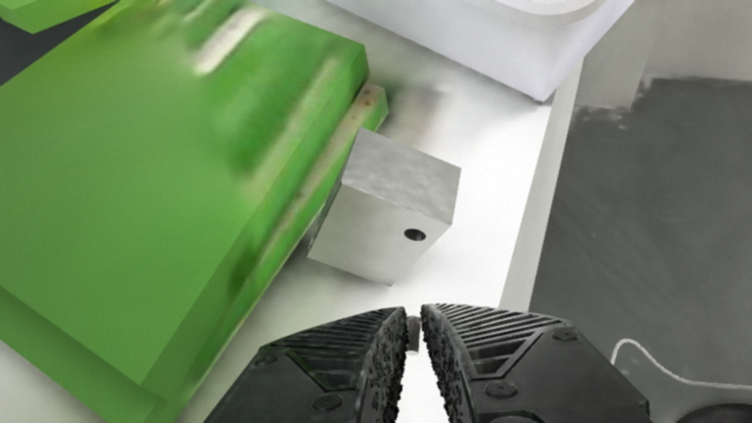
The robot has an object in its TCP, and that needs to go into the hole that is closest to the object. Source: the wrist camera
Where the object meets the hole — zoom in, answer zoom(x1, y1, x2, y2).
zoom(320, 140, 580, 400)
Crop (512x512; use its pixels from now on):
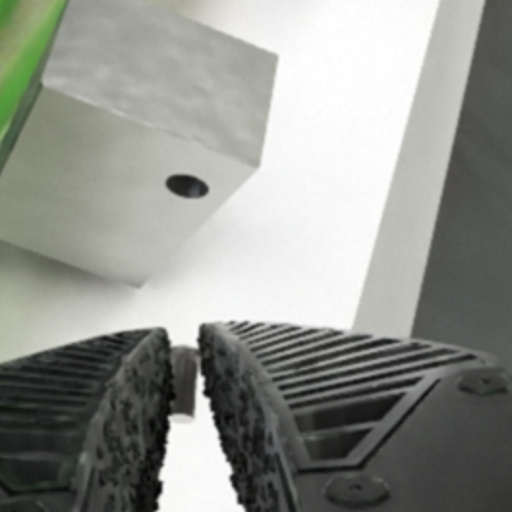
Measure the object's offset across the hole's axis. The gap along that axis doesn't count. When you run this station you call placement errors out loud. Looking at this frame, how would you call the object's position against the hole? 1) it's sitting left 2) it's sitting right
2
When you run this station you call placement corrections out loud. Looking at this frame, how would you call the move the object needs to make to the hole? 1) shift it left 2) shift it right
1
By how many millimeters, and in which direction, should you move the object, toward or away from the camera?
8.7 mm away from the camera
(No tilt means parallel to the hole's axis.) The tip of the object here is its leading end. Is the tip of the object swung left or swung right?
It's swung left.
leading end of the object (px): [186, 351]
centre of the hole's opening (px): [186, 186]
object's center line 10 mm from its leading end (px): [182, 412]
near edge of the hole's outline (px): [189, 174]
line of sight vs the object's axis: 64°
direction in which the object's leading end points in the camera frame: [0.11, -0.78, 0.62]
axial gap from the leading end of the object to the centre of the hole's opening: 35.1 mm
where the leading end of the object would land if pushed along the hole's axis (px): [222, 167]
